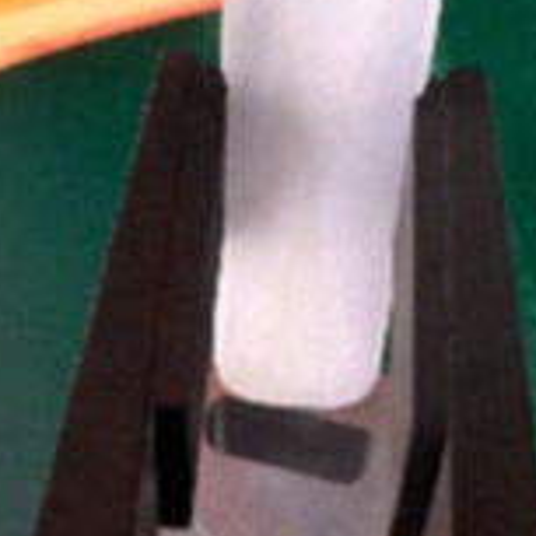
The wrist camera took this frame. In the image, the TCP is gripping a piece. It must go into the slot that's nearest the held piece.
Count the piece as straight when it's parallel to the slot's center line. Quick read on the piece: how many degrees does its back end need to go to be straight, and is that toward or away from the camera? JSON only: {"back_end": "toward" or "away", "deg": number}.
{"back_end": "toward", "deg": 7}

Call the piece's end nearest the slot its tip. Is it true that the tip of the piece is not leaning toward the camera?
No

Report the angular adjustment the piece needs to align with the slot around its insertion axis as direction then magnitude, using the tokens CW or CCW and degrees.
CW 11

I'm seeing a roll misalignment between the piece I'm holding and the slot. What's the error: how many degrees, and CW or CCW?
11° CCW

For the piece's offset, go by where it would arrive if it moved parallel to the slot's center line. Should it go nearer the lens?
Yes

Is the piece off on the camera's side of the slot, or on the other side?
the other side
